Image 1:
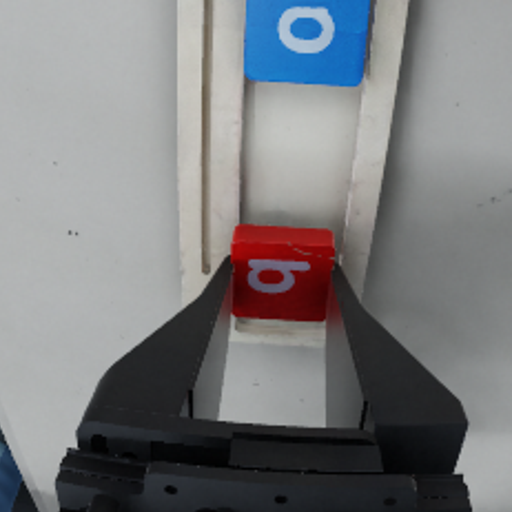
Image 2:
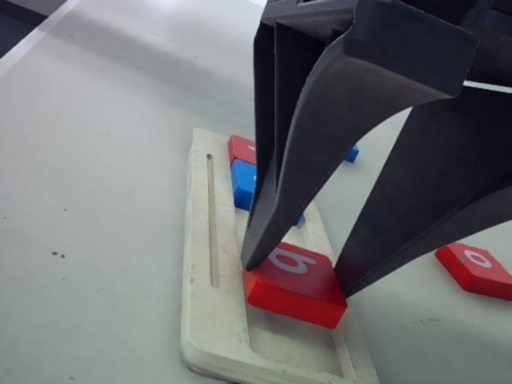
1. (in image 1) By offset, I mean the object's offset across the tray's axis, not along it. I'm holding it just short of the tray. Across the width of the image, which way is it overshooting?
To the left.
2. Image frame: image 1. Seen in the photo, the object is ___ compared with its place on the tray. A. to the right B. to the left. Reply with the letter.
B
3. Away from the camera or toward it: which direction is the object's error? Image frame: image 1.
Away from the camera.
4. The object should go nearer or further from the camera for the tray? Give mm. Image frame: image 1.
Nearer, 16.9 mm.
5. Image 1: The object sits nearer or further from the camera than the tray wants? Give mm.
Further, 16.9 mm.
